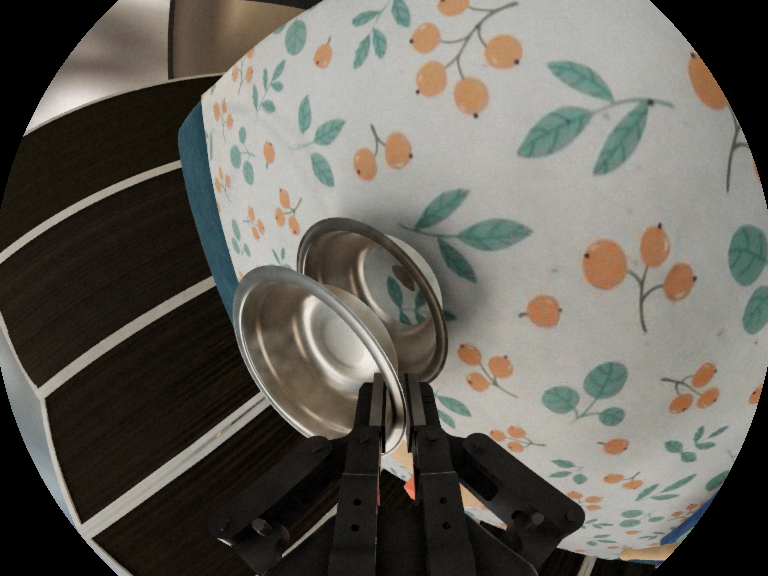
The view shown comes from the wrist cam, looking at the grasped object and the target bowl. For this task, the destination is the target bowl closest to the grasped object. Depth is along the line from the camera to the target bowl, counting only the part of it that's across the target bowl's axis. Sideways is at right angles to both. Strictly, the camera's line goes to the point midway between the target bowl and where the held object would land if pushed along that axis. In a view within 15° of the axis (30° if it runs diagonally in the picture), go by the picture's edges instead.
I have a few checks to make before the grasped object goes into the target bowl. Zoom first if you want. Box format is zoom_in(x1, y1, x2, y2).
zoom_in(230, 170, 530, 470)
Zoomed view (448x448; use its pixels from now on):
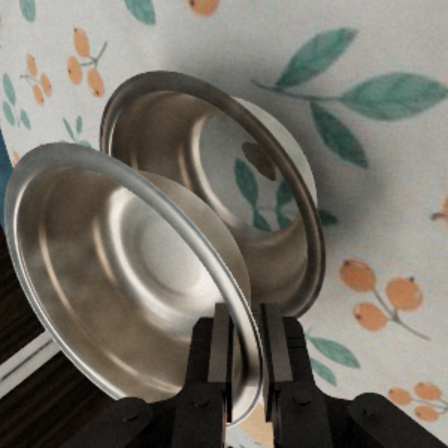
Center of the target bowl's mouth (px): (191, 215)
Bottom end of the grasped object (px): (171, 256)
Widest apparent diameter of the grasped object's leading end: 155 px
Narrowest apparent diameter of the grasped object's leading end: 102 px
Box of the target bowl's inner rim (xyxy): [108, 89, 309, 317]
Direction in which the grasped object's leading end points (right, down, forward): [0.47, -0.33, 0.82]
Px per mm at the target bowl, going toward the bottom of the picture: 2.2
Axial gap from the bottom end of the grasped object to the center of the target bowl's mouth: 14.4 mm
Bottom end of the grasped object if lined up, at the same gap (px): (169, 232)
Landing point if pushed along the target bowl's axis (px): (192, 239)
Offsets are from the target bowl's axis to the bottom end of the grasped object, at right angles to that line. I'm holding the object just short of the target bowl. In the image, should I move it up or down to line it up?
up
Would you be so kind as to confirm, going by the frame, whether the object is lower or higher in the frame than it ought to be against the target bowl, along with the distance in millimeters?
Lower, 8.9 mm
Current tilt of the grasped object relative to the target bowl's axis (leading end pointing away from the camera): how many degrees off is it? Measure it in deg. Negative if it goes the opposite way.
13
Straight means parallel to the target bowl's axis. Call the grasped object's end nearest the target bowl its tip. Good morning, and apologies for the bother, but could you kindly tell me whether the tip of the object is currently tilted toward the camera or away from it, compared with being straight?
Away
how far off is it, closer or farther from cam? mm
farther, 12.7 mm
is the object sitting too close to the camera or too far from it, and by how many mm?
too far from the camera, 12.7 mm
